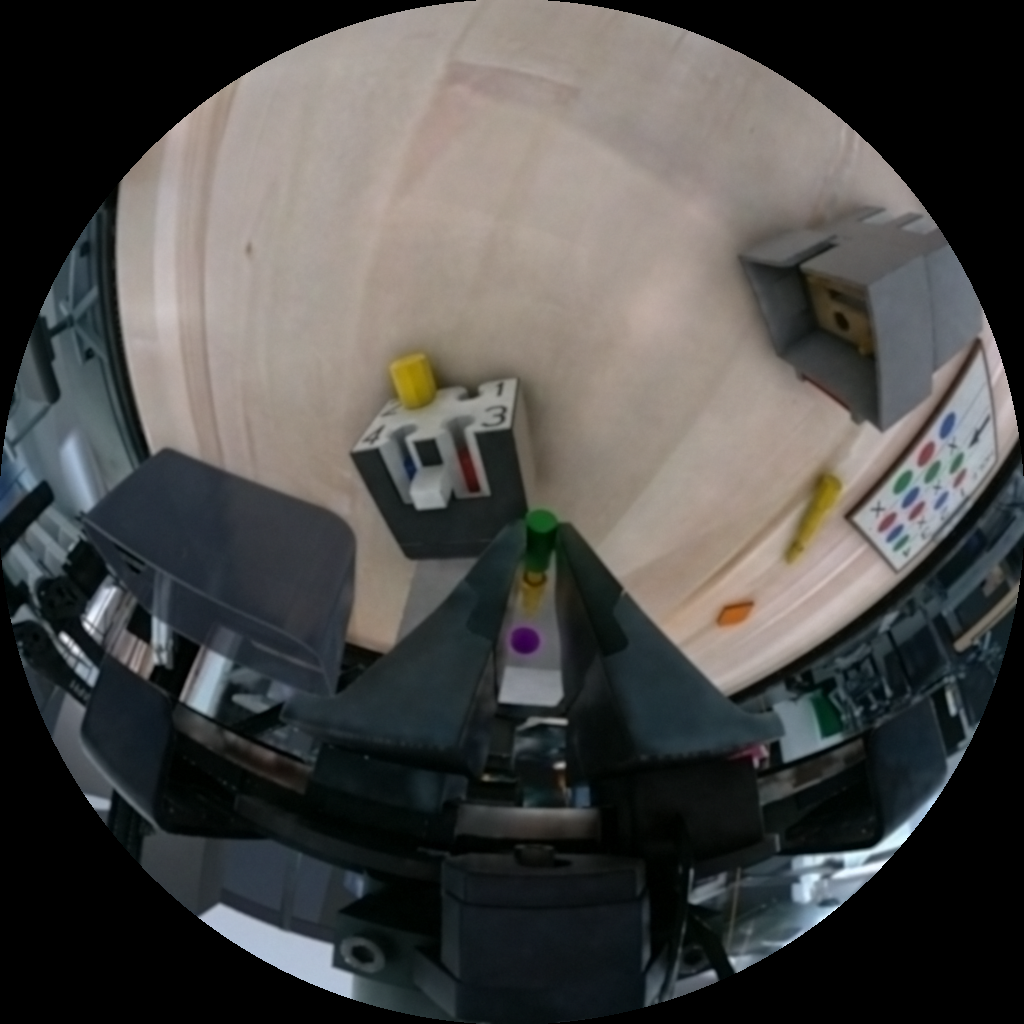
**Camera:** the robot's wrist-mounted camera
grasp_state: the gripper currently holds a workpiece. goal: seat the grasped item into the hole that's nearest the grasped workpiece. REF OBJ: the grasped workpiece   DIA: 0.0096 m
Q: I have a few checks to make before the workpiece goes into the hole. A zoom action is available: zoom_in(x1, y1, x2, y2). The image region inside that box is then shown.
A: zoom_in(460, 570, 580, 690)
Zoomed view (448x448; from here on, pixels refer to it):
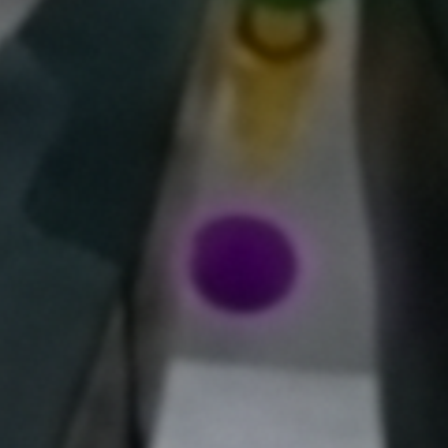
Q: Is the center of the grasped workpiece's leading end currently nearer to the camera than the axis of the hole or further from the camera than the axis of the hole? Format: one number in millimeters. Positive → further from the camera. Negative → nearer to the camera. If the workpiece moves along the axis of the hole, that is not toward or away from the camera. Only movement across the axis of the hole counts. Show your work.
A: Leading end at (257, 178), hole at (242, 263)
Gap along the axis ≈ 18.0 mm
Pushed straight in, it lands at (238, 248)
Its miss has a component of 13.2 px further from the camera
Scale that way ≈ 7.36 px/mm
Offset = 13.2 / 7.36 = 1.8 mm
Answer: 1.8
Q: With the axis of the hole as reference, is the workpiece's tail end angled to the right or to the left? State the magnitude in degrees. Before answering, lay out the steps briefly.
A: Leading end at (257, 178)
30 mm back along its center line: (279, 14)
If it were straight, that would be at (300, 20)
The difference has a component of 20.9 px to the left
At about 10.98 px/mm, that's 20.9 / 10.98 = 1.9 mm
Its tail end leans asin(1.9 / 30) = 4° that way, so its leading end points to the right
Answer: left, 4 degrees
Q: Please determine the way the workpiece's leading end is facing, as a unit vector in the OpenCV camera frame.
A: [-0.03, 0.73, 0.68]
